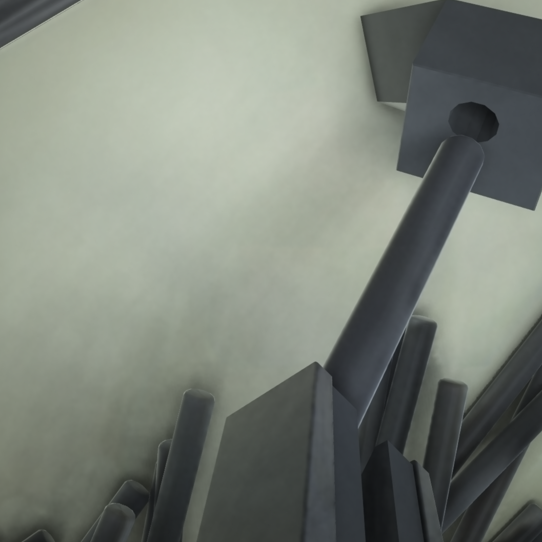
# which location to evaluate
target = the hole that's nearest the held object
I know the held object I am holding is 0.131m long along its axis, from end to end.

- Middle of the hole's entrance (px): (473, 122)
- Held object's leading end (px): (464, 149)
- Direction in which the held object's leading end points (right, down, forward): [0.46, -0.70, 0.55]

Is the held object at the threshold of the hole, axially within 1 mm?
No
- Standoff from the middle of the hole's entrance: 18 mm
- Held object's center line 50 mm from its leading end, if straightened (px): (400, 303)
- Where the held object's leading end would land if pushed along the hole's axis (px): (481, 106)

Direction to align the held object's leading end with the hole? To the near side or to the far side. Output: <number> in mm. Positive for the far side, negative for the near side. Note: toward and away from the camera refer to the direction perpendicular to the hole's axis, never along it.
+6

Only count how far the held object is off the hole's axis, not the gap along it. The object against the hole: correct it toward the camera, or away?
away

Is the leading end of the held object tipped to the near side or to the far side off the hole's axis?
Near side

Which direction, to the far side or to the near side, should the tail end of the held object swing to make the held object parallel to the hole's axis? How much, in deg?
Near side, 2.3°

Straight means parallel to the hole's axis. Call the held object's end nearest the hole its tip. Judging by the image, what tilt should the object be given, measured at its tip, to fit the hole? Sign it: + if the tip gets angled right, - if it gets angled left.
-2.9°
